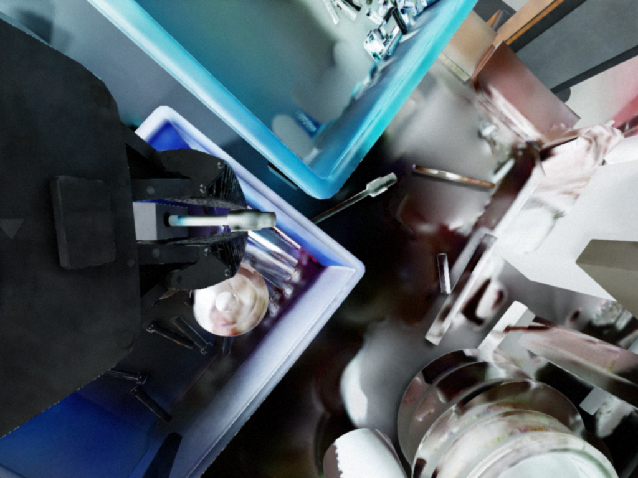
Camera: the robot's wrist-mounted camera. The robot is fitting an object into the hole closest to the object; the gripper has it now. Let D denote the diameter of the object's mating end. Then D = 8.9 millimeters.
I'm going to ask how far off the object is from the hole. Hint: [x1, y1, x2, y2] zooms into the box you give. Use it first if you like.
[140, 170, 240, 270]
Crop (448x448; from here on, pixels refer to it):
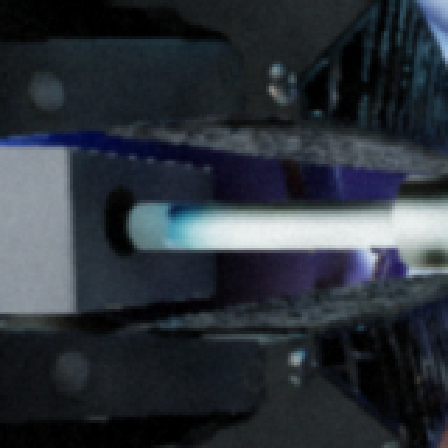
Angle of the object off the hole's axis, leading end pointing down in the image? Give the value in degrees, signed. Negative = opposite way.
1
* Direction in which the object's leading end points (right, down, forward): [-1.00, 0.01, 0.06]
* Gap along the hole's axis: 2.4 mm
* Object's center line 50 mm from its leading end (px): x=402, y=223
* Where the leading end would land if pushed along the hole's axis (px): x=130, y=227
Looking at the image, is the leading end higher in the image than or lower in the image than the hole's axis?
Lower
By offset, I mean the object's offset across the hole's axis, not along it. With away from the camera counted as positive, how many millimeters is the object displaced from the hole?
2.5 mm
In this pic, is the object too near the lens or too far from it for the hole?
Too far
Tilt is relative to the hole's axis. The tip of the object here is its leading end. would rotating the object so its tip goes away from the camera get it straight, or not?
no
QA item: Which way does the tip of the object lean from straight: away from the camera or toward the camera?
The tip leans 11° away from the camera.
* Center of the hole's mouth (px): x=123, y=222
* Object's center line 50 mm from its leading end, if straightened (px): x=418, y=227
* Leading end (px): x=143, y=227
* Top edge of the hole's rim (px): x=121, y=186
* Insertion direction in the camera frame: [-0.99, 0.01, -0.12]
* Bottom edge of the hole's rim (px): x=124, y=258
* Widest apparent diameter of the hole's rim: 70 px
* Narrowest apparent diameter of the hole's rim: 36 px
